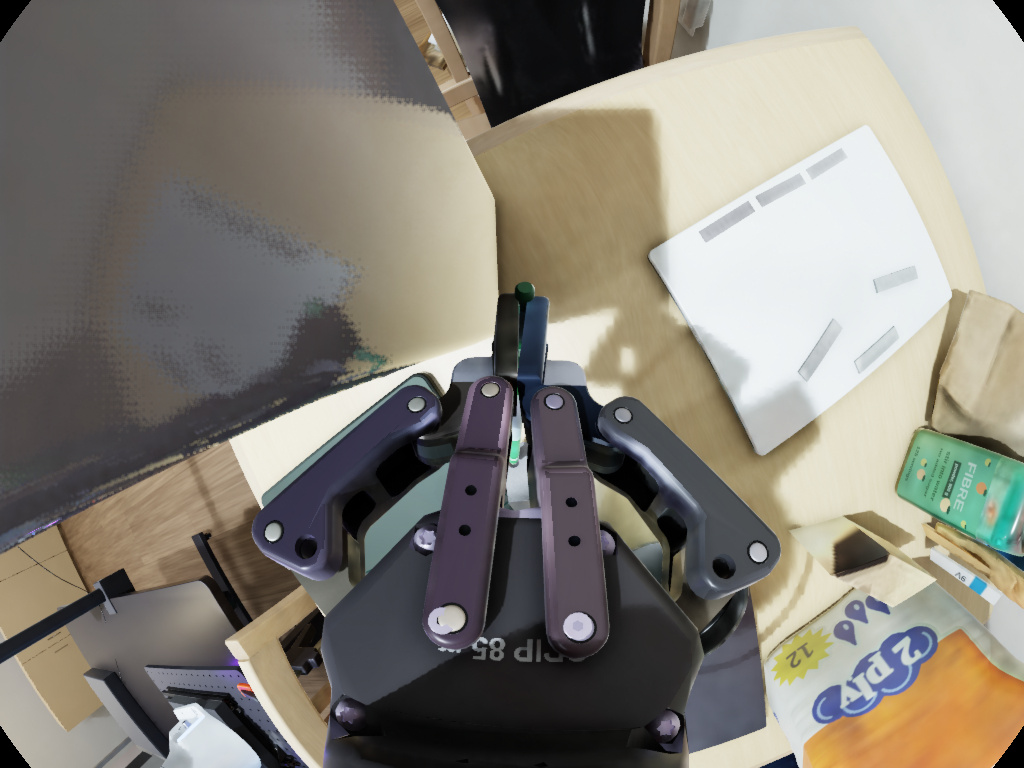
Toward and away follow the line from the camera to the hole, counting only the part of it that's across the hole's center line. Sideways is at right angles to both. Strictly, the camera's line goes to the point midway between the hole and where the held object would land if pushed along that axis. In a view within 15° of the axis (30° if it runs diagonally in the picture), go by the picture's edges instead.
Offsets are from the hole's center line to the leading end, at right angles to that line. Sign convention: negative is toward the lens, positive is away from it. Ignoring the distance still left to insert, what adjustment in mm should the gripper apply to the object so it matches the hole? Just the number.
1.7
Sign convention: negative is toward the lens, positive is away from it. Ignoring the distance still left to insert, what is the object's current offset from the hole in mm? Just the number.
-1.7
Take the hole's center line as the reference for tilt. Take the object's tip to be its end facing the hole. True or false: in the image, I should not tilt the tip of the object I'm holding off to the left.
True
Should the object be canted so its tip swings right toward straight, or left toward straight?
Right
